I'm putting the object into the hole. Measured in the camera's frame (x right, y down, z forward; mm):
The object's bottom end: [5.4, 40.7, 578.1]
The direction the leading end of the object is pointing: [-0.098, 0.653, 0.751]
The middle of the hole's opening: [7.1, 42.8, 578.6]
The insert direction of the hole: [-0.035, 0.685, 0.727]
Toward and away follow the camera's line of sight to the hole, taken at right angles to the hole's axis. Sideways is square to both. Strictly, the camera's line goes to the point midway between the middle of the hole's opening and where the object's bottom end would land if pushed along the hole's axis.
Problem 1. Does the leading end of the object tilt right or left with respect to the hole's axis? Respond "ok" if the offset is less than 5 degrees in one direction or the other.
ok
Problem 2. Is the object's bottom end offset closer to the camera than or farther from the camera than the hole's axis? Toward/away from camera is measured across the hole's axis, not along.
farther
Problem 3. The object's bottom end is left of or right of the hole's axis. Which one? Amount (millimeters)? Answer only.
2 mm left
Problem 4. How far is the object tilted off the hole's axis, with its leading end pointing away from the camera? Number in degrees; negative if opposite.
2.1
